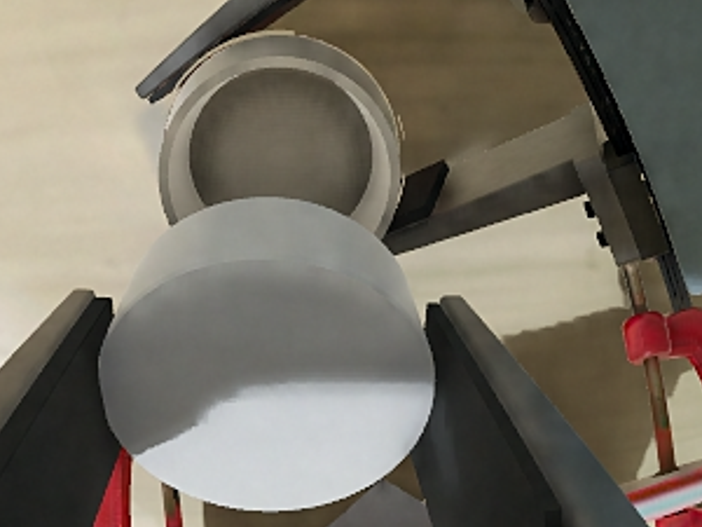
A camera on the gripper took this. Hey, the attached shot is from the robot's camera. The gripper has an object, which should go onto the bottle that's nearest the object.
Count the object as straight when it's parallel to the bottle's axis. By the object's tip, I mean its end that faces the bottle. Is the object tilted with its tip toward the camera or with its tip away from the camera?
It's tilted 9° with its tip toward the camera.

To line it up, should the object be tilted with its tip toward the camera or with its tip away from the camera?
Tilt it 9° with its tip away from the camera.

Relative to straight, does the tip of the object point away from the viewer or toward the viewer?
toward

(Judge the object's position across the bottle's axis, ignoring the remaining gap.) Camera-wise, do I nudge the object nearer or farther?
nearer
